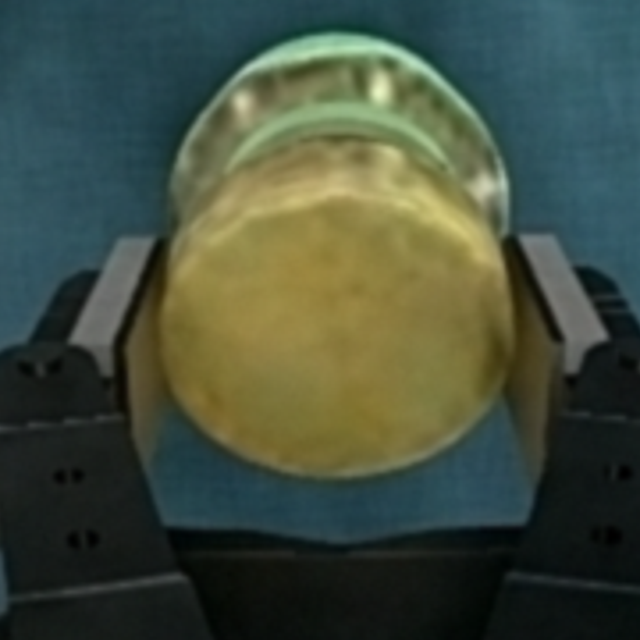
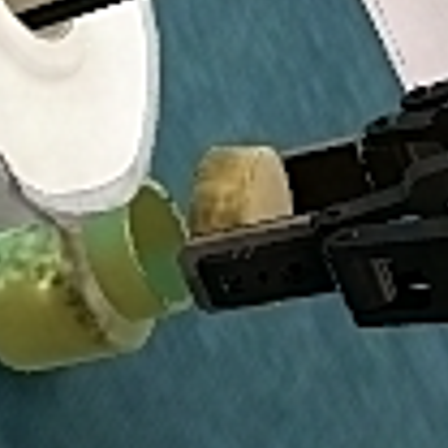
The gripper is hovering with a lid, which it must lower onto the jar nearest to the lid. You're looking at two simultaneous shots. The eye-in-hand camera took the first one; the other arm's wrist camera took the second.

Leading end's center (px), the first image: (335, 287)
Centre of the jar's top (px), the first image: (339, 251)
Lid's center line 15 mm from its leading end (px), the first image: (336, 352)
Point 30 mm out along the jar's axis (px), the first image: (340, 321)
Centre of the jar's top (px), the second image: (160, 243)
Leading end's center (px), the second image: (216, 228)
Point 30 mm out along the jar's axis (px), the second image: (261, 216)
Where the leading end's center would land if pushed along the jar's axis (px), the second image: (160, 244)
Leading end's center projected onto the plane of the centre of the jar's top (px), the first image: (335, 250)
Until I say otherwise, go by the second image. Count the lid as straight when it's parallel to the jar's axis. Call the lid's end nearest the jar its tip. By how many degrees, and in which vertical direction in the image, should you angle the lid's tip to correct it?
14.2° down
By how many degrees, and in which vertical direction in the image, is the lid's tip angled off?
14.2° up
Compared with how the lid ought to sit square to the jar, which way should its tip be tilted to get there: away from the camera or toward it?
Away from the camera
